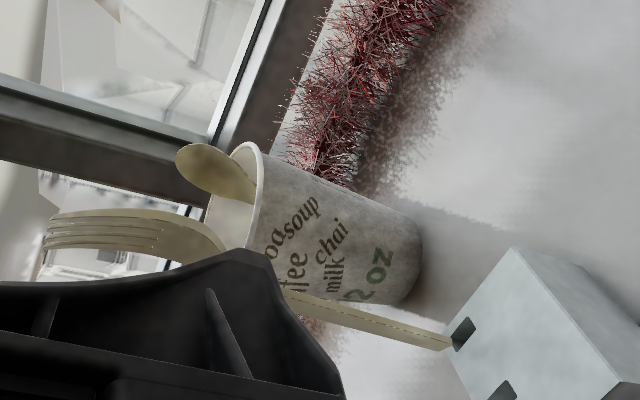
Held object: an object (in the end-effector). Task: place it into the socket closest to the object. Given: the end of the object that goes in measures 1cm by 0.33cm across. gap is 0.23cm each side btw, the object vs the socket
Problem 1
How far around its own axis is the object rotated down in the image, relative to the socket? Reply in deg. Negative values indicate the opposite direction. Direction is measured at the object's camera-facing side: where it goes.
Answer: 24
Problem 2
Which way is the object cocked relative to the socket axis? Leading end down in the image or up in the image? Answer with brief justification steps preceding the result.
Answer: Leading end at (445, 344)
50 mm back along its center line: (337, 313)
If it were straight, that would be at (338, 326)
The difference has a component of 12.8 px up in the image
At about 2.83 px/mm, that's 12.8 / 2.83 = 4.5 mm
Its tail end leans asin(4.5 / 50) = 5° that way, so its leading end points down in the image
Answer: down
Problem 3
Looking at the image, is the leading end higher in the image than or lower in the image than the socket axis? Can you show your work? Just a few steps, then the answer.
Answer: Leading end at (445, 344), socket at (462, 333)
Gap along the axis ≈ 8.0 mm
Pushed straight in, it lands at (460, 347)
Its miss has a component of 13.6 px down in the image
Scale that way ≈ 2.52 px/mm
Offset = 13.6 / 2.52 = 5.4 mm
Answer: lower
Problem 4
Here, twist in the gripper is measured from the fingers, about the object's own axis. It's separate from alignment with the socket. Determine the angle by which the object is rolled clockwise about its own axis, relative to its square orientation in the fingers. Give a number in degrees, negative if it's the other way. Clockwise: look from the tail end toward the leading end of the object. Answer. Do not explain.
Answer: 24
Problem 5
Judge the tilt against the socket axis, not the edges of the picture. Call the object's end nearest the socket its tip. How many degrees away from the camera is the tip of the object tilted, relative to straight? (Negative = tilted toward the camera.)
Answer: -3°
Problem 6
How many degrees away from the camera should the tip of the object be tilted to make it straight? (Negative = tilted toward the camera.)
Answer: 3°
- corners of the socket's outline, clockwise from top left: (467, 314), (476, 329), (456, 353), (448, 338)
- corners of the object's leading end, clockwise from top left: (437, 344), (452, 337), (453, 345), (437, 352)
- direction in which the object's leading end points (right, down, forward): [0.87, 0.33, 0.36]
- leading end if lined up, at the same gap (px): (447, 331)
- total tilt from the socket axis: 6°
